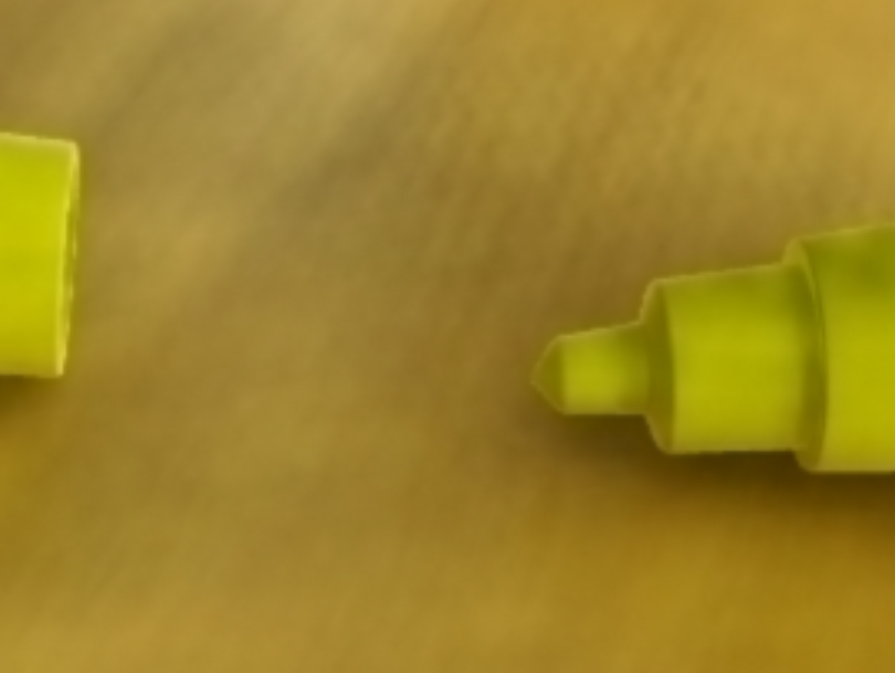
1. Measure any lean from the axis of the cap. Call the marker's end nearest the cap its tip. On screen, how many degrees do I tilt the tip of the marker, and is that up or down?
9.9°, up
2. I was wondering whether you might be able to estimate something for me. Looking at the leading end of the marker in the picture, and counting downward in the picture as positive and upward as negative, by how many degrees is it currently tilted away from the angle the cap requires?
+9.9°
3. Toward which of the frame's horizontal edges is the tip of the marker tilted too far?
Toward the bottom edge
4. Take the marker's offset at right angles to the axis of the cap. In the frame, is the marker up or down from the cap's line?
It's down from the line in the frame.
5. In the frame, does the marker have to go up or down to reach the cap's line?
It has to go up in the frame.
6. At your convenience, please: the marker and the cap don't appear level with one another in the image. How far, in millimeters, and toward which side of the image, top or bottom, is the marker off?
Toward the bottom, 5.0 mm
